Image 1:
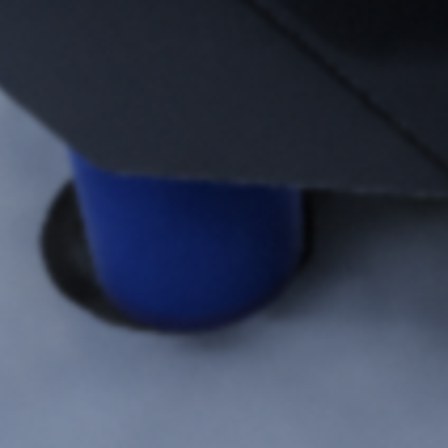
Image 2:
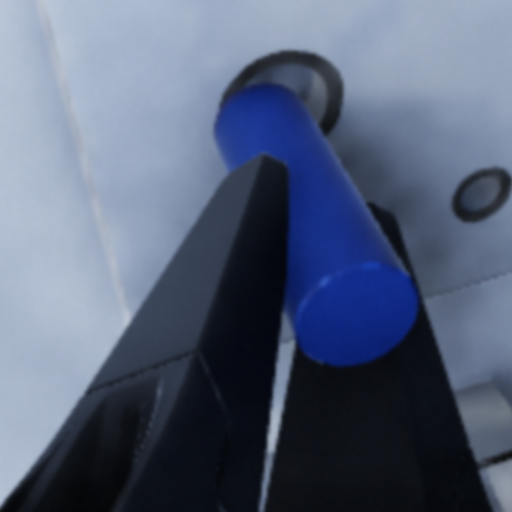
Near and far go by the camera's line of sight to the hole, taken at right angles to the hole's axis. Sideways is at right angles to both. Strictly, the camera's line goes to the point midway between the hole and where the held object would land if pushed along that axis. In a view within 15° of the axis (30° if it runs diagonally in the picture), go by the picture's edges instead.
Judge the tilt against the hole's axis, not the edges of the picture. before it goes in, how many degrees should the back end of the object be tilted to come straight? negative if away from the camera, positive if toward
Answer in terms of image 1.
-4°

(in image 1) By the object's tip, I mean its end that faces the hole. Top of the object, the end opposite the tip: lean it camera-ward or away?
Away

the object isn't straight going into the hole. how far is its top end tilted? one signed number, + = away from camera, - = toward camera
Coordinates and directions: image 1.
-4°

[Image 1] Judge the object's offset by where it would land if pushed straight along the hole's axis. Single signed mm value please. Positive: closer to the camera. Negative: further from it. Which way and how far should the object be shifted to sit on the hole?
-4

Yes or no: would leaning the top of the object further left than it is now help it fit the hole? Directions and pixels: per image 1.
no

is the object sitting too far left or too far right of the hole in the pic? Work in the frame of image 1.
too far right

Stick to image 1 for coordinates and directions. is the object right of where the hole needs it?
yes

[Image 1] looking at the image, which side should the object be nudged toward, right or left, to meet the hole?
left
